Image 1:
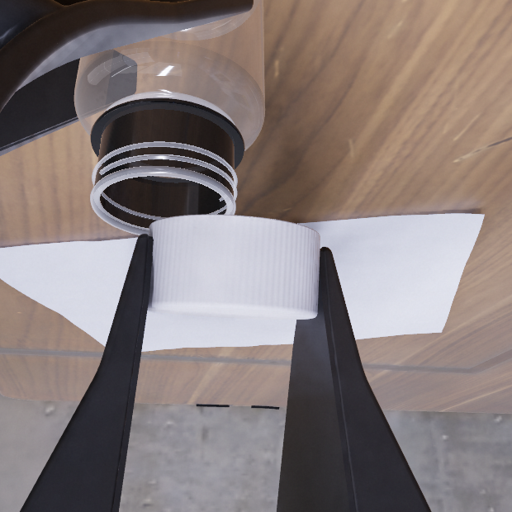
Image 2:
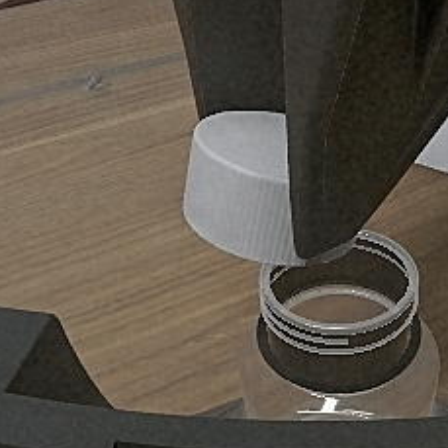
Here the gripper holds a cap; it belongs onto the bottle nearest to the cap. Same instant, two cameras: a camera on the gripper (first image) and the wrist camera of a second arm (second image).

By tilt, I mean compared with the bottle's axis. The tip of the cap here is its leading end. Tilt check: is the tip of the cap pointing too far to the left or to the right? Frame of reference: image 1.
right
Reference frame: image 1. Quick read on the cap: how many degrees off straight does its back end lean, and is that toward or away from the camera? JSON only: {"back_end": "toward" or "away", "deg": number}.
{"back_end": "away", "deg": 16}
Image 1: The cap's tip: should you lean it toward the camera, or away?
away
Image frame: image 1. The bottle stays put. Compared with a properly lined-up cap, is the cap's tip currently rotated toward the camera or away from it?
The tip is rotated 16° toward the camera.
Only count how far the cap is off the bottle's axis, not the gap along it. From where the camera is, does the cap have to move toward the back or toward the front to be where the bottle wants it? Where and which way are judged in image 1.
back
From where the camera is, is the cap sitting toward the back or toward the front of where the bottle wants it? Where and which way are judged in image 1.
front
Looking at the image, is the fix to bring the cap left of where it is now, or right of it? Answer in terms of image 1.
The fix is to bring it left.
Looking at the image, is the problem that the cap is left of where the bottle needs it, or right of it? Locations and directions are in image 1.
It's right of it.
